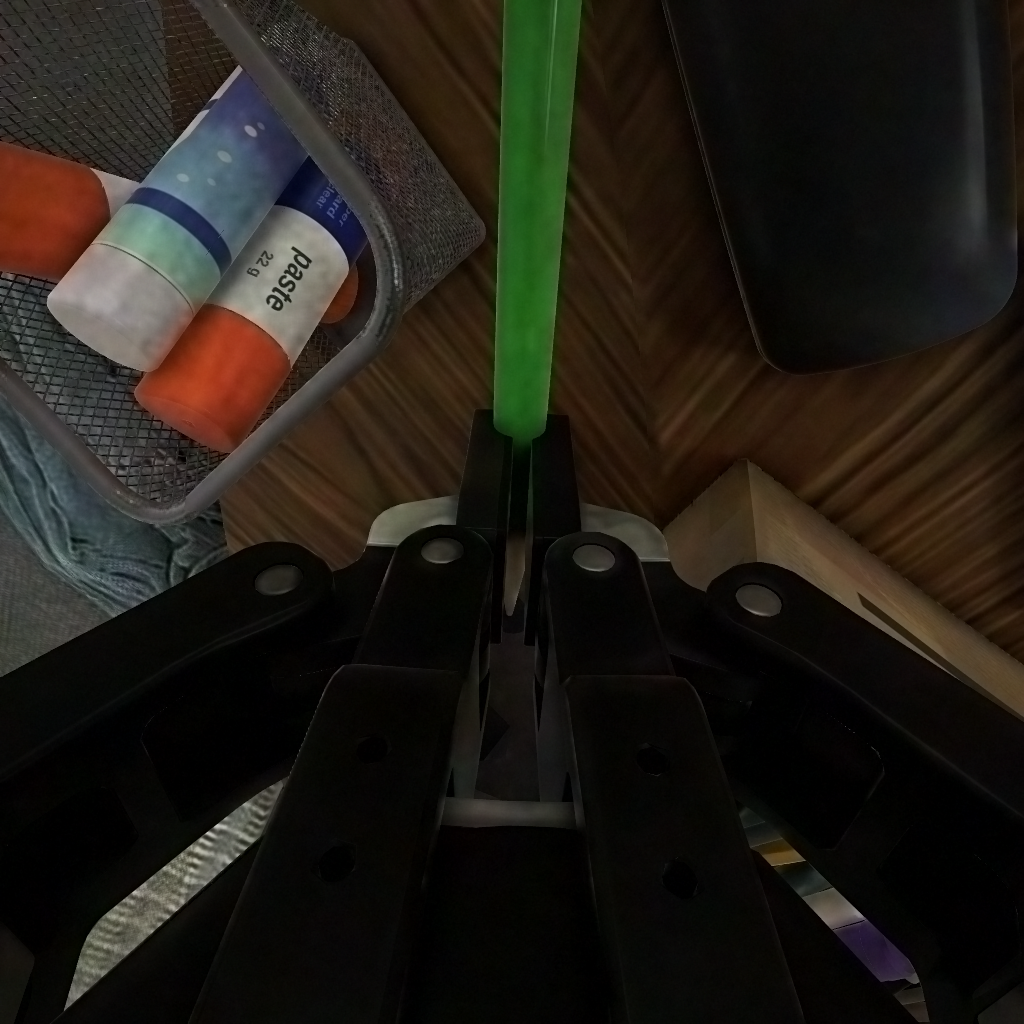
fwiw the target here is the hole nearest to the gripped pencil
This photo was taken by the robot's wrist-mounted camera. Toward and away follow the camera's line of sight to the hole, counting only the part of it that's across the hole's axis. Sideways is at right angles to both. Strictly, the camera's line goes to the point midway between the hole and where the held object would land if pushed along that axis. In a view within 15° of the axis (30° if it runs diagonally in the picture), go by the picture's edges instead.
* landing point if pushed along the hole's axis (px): [503, 622]
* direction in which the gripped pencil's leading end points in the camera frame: [-0.04, 0.82, 0.57]
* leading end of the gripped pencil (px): [509, 613]
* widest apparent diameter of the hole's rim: 62 px
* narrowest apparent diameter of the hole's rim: 40 px
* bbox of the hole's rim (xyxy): [473, 585, 530, 633]
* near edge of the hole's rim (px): [490, 626]
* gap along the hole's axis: 2.9 mm
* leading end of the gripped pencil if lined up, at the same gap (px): [508, 600]

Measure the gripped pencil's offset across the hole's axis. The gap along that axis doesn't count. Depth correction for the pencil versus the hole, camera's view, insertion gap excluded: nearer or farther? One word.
farther

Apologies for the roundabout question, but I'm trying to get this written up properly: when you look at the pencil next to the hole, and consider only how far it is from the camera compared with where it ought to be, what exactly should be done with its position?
Move it farther from the camera
